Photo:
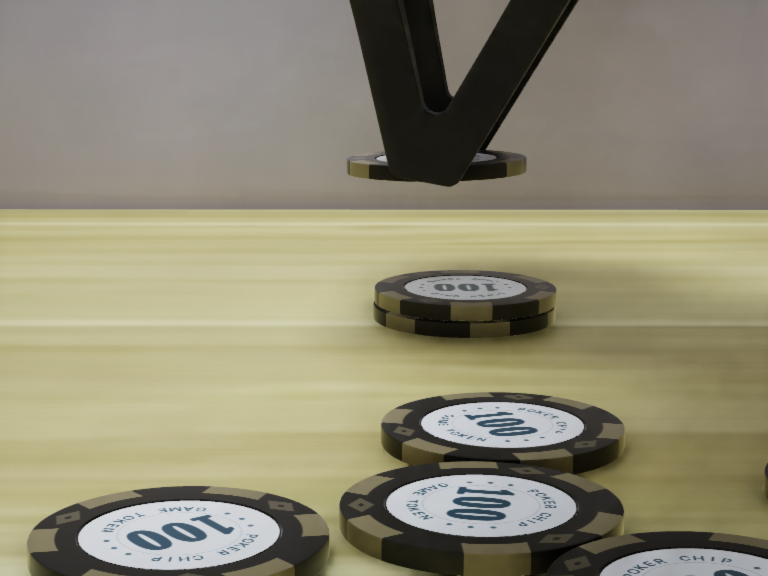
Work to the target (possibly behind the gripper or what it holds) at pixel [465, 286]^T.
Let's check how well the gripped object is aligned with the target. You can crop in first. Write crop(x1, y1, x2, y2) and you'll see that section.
crop(230, 50, 590, 410)
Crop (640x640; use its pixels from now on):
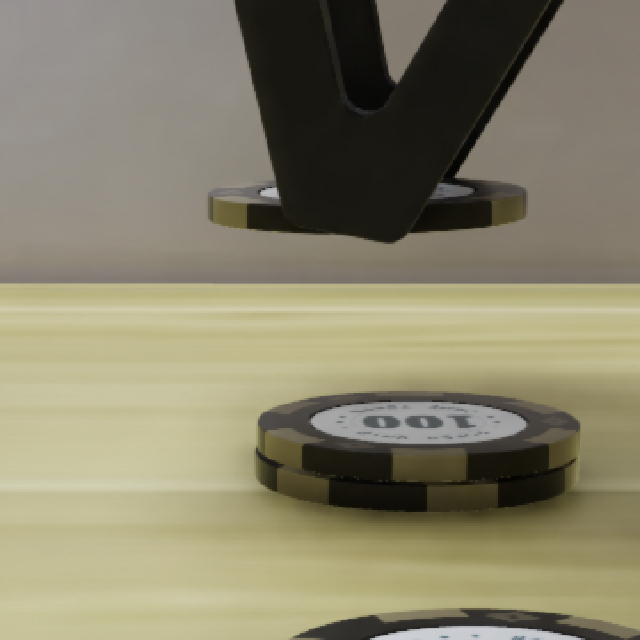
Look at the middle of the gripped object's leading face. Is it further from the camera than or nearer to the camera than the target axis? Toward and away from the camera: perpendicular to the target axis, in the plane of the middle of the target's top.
Further
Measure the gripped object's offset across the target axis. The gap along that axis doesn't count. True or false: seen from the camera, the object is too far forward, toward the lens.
False
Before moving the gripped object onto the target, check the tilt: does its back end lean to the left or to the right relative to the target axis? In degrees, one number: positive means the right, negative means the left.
-1
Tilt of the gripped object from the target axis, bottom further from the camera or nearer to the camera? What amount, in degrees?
Nearer, 1°
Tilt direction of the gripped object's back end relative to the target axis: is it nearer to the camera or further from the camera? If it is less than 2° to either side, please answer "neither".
neither
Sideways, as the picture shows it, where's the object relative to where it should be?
Too far left
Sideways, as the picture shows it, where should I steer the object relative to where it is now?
Further right
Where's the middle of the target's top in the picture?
(418, 421)
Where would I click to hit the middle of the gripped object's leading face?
(367, 216)
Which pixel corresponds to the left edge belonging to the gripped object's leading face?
(207, 218)
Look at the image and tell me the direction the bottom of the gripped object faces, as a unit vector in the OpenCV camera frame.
[0.01, 0.98, 0.17]
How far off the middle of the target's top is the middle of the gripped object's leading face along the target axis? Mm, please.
24.3 mm
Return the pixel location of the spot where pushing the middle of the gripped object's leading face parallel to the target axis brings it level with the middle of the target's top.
(365, 406)
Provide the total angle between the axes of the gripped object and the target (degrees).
2°
